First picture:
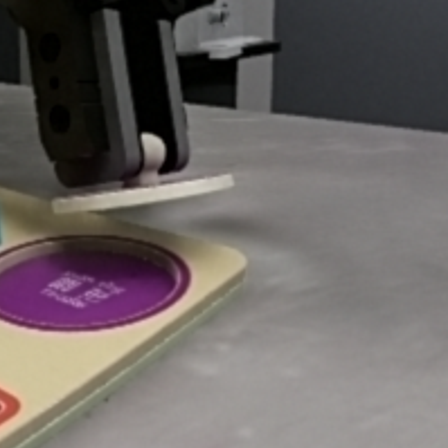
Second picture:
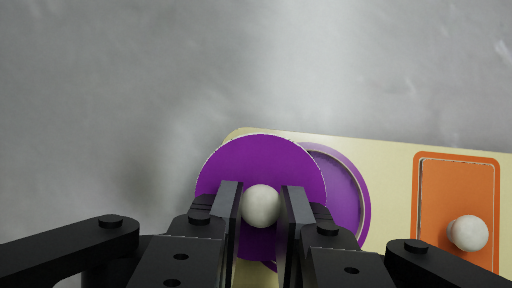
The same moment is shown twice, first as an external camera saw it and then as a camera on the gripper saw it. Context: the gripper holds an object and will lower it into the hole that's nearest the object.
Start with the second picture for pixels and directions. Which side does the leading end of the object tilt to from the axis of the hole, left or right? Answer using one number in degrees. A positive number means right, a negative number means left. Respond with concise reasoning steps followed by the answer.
Leading end at (260, 196)
10 mm back along its center line: (260, 205)
If it were straight, that would be at (266, 196)
The difference has a component of 5.4 px left
At about 3.2 px/mm, that's 5.4 / 3.2 = 1.7 mm
Its tail end leans asin(1.7 / 10) = 10° that way, so its leading end points right
=> 10
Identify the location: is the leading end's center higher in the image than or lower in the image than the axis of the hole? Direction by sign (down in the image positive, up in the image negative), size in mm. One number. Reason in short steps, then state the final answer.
Leading end at (260, 196), hole at (306, 209)
Gap along the axis ≈ 13.0 mm
Pushed straight in, it lands at (253, 196)
Its miss has a component of 13.7 px up in the image
Scale that way ≈ 2.83 px/mm
Offset = 13.7 / 2.83 = 4.8 mm
=> -4.8
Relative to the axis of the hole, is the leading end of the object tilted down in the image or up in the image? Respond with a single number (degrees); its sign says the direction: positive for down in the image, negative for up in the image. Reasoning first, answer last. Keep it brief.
Leading end at (260, 196)
10 mm back along its center line: (260, 205)
If it were straight, that would be at (266, 196)
The difference has a component of 8.8 px down in the image
At about 3.28 px/mm, that's 8.8 / 3.28 = 2.7 mm
Its tail end leans asin(2.7 / 10) = 16° that way, so its leading end points up in the image
=> -16
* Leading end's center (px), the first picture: (143, 199)
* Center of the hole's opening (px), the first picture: (79, 276)
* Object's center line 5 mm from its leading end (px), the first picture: (140, 178)
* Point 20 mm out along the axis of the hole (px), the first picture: (74, 190)
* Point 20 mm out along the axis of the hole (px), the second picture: (324, 211)
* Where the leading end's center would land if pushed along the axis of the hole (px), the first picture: (145, 250)
